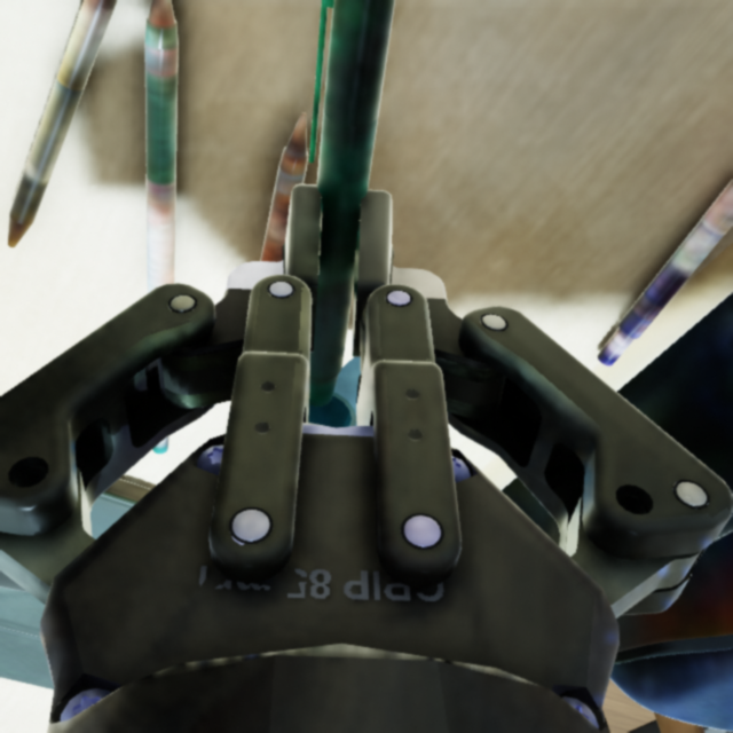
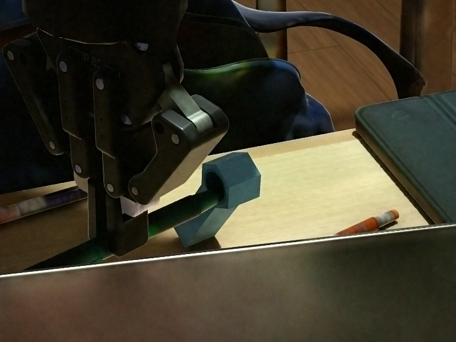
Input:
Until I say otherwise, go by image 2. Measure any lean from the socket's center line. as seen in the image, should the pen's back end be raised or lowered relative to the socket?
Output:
it should be raised.

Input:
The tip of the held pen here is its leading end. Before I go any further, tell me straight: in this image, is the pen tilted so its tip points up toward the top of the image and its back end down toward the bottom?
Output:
Yes

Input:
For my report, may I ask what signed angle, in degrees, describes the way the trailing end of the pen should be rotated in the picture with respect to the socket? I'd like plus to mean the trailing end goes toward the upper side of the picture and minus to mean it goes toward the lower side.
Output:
+2.2°

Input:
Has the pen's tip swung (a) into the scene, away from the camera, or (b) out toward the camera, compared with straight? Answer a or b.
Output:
a

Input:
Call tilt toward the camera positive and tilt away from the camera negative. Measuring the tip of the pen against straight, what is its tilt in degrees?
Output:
-9.1°

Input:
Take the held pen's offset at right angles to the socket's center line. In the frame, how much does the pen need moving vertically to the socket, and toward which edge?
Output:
5 mm, toward the top edge

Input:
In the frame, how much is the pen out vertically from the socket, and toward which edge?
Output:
5 mm, toward the bottom edge
